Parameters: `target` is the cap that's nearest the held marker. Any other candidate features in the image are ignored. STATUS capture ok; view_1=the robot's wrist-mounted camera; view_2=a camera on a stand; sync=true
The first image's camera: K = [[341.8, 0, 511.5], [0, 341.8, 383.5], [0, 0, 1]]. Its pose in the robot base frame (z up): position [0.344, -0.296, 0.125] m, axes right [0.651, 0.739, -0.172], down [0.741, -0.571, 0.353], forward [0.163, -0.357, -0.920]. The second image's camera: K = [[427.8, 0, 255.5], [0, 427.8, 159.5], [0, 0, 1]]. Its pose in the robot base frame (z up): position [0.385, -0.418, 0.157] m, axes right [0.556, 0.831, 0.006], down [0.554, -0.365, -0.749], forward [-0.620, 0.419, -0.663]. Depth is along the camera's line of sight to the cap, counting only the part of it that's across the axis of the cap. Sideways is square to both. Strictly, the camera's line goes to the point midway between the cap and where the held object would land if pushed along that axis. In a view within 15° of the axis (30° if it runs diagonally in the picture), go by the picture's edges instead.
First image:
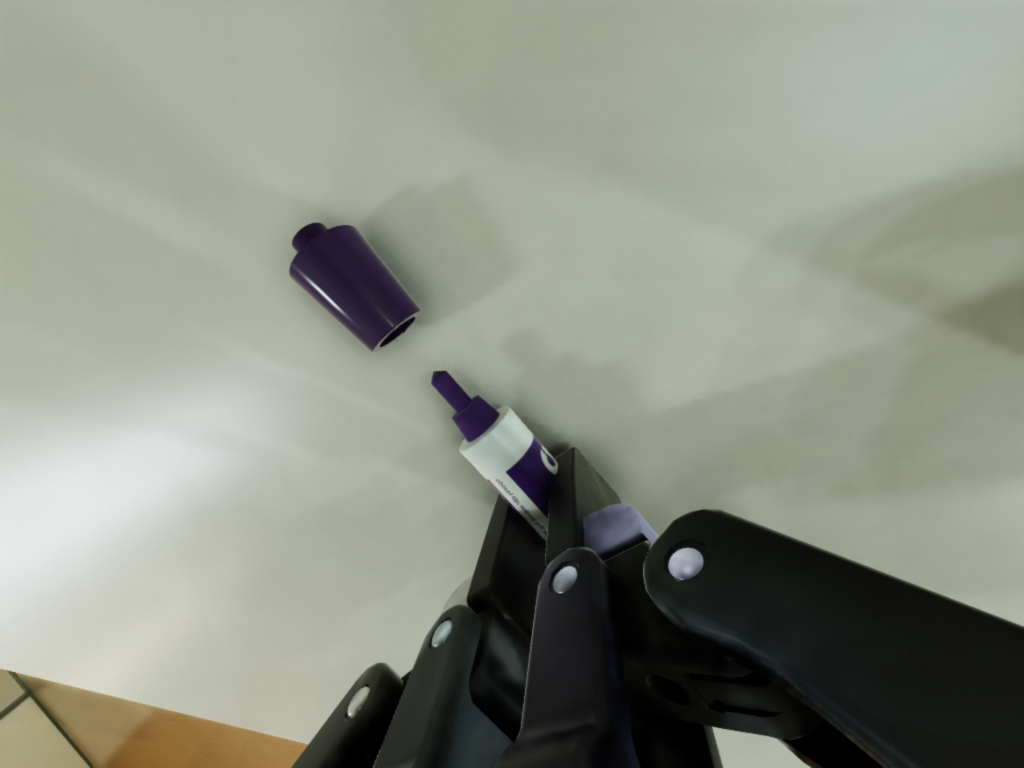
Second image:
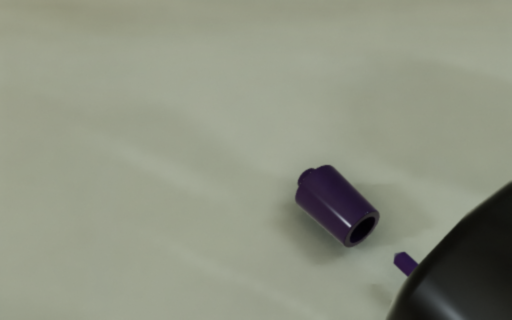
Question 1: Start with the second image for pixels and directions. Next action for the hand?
It's lined up and straight, so guide it straight in.
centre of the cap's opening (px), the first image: [397, 332]
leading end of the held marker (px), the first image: [433, 371]
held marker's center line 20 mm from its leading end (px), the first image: [485, 429]
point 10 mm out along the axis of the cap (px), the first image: [426, 362]
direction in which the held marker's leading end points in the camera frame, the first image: [-0.64, -0.75, -0.16]
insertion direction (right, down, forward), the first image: [-0.65, -0.74, -0.17]
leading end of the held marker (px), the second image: [394, 253]
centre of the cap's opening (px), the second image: [362, 229]
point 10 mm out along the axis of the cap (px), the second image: [385, 251]
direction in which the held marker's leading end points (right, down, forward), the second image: [-0.54, -0.56, 0.63]
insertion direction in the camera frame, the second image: [-0.56, -0.56, 0.61]
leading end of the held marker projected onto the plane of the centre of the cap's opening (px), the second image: [364, 225]
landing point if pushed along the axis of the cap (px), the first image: [396, 331]
